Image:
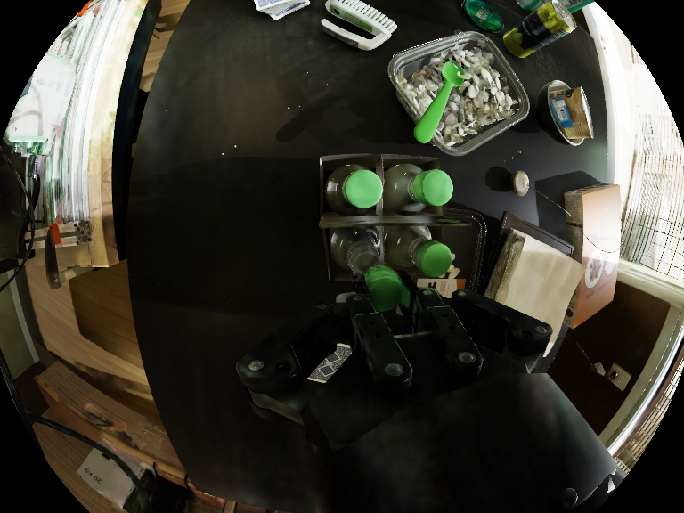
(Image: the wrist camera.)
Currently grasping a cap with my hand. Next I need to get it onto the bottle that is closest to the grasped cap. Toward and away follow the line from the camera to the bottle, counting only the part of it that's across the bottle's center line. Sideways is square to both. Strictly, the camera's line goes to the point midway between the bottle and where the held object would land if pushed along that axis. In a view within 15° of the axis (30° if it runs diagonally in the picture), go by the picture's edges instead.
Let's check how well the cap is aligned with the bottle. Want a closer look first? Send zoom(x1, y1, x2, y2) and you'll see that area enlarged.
zoom(330, 240, 430, 340)
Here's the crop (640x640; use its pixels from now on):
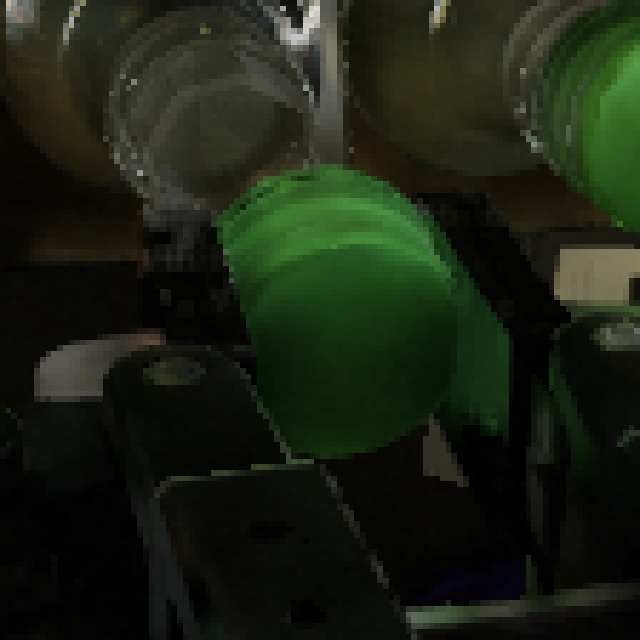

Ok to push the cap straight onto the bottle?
No. Swing the cap's back end 5° to the right and 8° toward the viewer, pivoting on its leading end. Shift the cap 1.5 mm to the left and 13.1 mm toward the viewer. Then guide it straight on.
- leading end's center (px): [314, 270]
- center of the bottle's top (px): [236, 162]
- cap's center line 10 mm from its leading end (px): [332, 317]
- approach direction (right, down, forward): [-0.06, -0.24, 0.97]
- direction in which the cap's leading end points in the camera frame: [-0.05, -0.39, 0.92]
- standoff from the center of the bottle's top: 5.6 mm
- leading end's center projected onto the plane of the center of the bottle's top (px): [304, 253]
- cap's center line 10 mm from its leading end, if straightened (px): [333, 303]
